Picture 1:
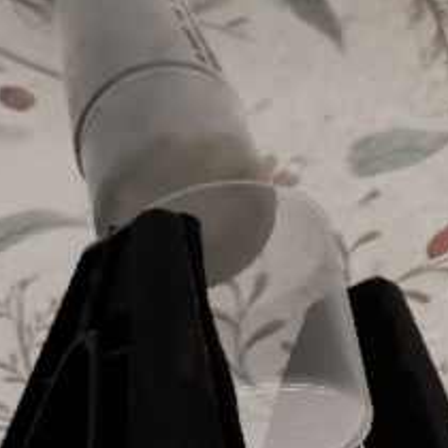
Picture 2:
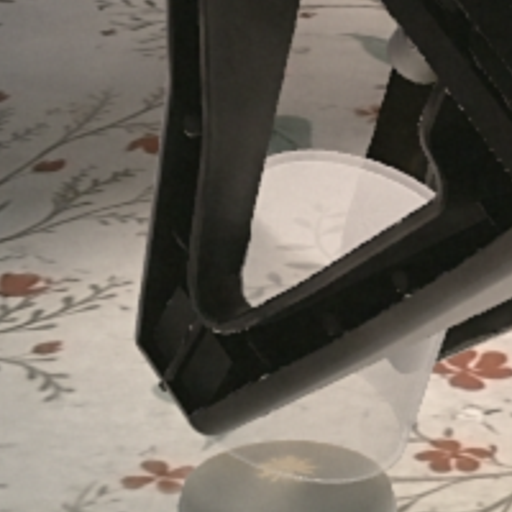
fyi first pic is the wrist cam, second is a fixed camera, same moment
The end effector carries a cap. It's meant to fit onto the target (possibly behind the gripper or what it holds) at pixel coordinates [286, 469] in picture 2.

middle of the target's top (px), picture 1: [192, 229]
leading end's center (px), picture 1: [224, 252]
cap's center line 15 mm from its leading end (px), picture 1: [241, 361]
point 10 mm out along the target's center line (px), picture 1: [208, 276]
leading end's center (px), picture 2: [290, 408]
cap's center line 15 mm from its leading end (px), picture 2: [330, 294]
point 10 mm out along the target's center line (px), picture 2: [284, 384]
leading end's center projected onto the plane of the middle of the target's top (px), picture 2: [291, 458]
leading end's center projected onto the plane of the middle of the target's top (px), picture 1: [214, 226]

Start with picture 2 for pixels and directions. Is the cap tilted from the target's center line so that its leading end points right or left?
left

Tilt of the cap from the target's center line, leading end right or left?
left

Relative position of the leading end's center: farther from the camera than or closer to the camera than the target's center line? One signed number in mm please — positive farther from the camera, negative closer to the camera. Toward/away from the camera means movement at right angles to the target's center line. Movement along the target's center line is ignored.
+2.7

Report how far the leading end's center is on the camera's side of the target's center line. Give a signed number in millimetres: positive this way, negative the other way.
-2.7

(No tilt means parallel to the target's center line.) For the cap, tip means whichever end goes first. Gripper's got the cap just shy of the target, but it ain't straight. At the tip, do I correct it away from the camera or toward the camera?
Toward

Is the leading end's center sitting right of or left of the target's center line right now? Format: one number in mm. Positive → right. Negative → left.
+0.6

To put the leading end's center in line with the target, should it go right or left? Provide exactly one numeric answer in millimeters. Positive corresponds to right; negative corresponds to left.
-0.6

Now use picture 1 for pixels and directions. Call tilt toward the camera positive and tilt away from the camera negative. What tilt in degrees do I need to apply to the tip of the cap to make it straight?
-17°

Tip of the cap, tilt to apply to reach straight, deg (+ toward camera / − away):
-17°
